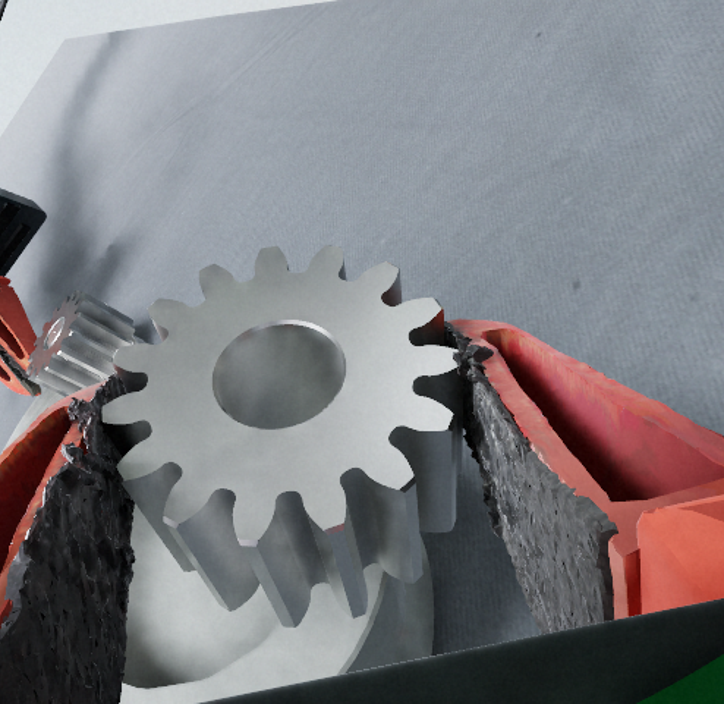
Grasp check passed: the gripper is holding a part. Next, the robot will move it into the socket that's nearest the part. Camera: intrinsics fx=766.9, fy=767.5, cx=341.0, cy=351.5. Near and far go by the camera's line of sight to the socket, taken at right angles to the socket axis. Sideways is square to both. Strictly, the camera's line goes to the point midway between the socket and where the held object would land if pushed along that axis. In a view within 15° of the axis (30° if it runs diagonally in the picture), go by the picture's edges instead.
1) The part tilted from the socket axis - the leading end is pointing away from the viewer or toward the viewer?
Away
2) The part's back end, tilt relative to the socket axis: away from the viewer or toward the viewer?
Toward
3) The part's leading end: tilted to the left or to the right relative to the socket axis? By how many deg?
Left, 2.1 degrees
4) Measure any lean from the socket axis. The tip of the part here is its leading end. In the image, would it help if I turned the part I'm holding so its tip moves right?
Yes
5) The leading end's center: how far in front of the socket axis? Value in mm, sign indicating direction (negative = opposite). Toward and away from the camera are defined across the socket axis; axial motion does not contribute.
17.5
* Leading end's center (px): x=310, y=477
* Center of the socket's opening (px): x=178, y=542
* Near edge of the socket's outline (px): x=239, y=661
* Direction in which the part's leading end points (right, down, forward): [0.11, 0.61, 0.78]
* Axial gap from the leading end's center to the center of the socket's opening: 25.0 mm
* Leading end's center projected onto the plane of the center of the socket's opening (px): x=338, y=549
